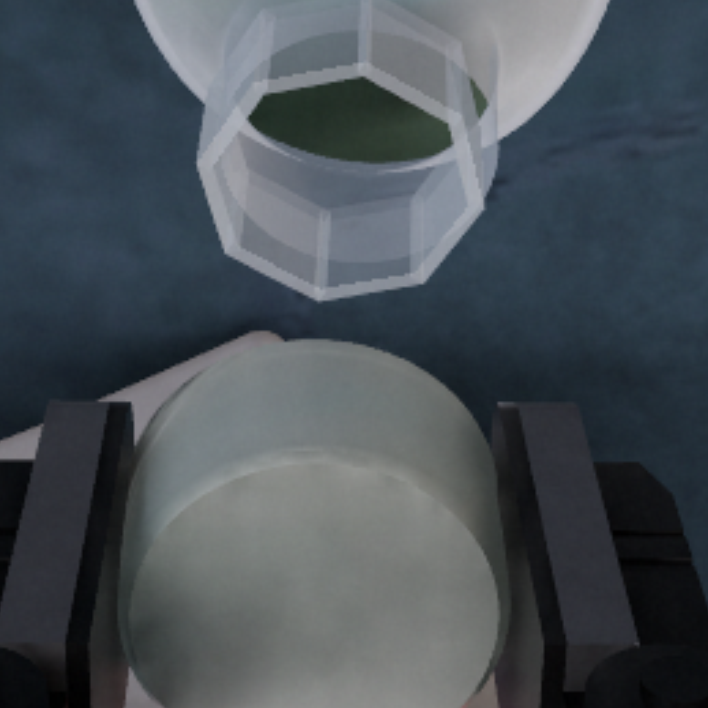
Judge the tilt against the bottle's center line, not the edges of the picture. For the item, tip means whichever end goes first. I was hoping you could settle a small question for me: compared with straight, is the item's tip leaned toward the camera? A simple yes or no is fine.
No
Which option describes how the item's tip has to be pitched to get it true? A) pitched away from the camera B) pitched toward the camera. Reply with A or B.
B
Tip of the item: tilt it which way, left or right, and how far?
3° to the right
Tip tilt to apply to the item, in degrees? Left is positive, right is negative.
-3°
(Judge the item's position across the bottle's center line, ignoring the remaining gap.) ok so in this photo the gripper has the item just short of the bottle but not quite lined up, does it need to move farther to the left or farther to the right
farther to the right
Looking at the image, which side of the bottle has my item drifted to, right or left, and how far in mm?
Left, 1 mm
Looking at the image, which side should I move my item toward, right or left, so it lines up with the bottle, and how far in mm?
Right, 1 mm
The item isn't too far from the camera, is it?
Yes, it is.
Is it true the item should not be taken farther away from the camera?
Yes
